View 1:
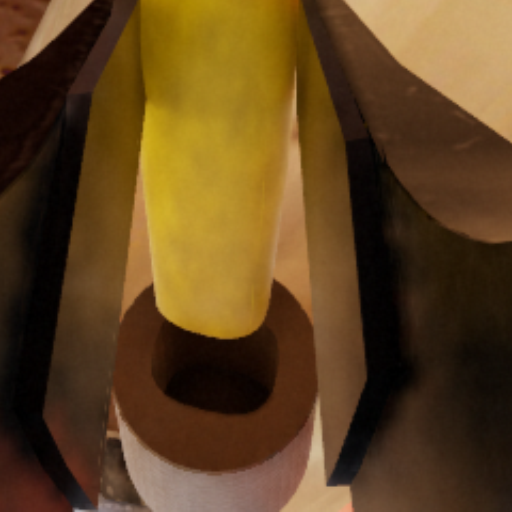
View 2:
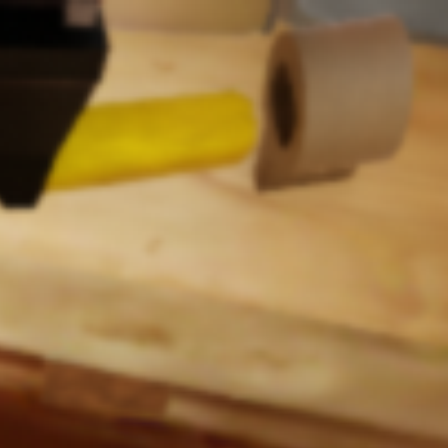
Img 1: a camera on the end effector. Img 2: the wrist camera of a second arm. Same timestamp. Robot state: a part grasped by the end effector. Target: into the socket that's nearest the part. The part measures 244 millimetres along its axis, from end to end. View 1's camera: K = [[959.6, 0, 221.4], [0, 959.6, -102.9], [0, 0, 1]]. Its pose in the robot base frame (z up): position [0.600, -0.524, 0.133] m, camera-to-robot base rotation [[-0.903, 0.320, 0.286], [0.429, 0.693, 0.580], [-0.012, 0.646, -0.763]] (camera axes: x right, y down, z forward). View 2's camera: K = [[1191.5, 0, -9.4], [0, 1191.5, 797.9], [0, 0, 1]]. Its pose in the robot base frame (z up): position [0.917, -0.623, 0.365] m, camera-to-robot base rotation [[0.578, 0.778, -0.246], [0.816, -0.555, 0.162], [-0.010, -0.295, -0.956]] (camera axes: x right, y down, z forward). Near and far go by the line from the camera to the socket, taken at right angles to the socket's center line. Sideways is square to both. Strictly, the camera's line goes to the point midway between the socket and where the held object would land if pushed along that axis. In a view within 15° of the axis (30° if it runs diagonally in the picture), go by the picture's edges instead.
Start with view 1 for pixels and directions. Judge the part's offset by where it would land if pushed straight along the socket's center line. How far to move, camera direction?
6.3 mm toward the camera.
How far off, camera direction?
6.3 mm too far from the camera.
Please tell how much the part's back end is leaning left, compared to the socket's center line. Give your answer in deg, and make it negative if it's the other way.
-1
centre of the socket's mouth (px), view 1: [215, 357]
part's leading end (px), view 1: [213, 304]
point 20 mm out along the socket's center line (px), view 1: [214, 310]
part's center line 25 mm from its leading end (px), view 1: [214, 240]
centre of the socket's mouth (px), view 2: [283, 105]
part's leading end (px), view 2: [251, 125]
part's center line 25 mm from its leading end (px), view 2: [181, 135]
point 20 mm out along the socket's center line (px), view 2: [226, 113]
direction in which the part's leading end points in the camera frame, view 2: [0.99, -0.15, 0.04]
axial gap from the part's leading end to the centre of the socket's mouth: 9.9 mm
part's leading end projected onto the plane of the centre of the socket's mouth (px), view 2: [279, 121]
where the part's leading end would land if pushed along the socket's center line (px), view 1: [213, 327]
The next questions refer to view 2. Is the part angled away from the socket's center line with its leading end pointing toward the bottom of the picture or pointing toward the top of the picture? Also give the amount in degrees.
down, 1°
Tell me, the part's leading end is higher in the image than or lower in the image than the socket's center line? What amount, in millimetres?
lower, 4.8 mm
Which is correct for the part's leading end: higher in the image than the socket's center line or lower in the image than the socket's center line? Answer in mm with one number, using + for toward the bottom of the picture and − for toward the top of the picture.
4.8
